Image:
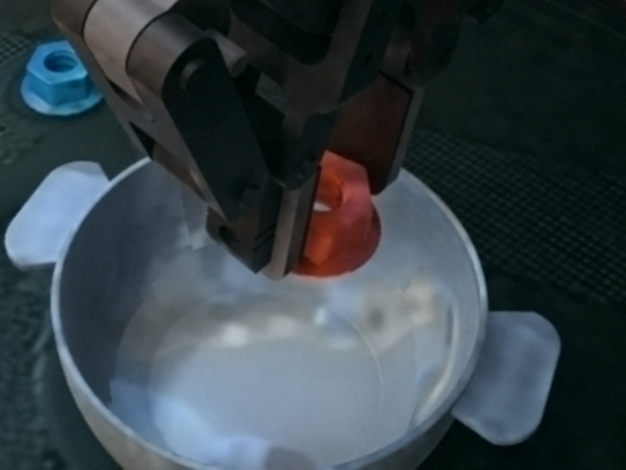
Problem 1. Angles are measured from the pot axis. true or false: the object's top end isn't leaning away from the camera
true

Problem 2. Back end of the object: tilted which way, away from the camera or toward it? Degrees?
Toward the camera, 3°

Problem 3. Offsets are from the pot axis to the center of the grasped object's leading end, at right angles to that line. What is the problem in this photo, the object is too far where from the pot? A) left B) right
B

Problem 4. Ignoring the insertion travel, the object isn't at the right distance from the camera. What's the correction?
Move it farther from the camera.

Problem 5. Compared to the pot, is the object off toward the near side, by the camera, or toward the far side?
Toward the near side, 6.3 mm.

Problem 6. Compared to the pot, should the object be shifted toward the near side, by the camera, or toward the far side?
Toward the far side, 6.3 mm.

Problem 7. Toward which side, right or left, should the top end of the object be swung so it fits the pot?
left

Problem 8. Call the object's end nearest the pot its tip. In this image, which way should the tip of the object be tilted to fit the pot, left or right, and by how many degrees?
Right, 5 degrees
